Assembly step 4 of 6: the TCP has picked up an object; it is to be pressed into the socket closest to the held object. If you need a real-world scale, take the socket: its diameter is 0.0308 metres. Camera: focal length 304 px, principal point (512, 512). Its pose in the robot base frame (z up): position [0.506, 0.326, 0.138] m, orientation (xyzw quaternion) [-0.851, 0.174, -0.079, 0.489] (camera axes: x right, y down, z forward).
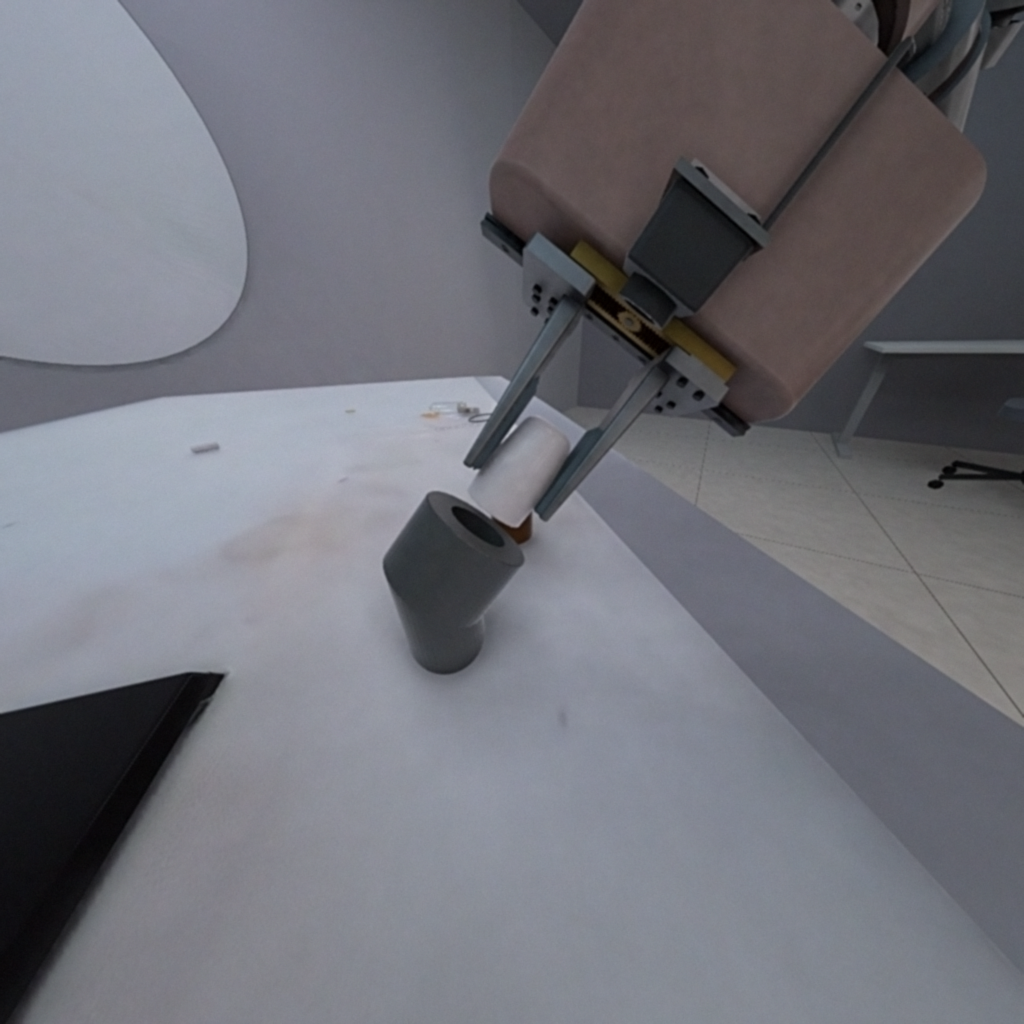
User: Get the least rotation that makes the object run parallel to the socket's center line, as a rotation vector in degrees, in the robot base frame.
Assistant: [-1, 0, 1]

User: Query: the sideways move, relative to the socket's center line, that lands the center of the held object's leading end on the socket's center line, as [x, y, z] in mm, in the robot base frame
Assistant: [0.8, 1.9, -0.7]

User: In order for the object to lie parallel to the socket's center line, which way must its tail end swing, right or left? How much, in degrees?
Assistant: 1° left

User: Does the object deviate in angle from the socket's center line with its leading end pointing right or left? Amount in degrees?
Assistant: 1° left
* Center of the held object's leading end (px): (493, 506)
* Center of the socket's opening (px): (478, 526)
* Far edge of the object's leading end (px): (496, 501)
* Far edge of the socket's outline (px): (483, 519)
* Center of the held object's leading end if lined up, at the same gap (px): (493, 506)
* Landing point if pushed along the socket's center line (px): (478, 527)
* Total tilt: 2°
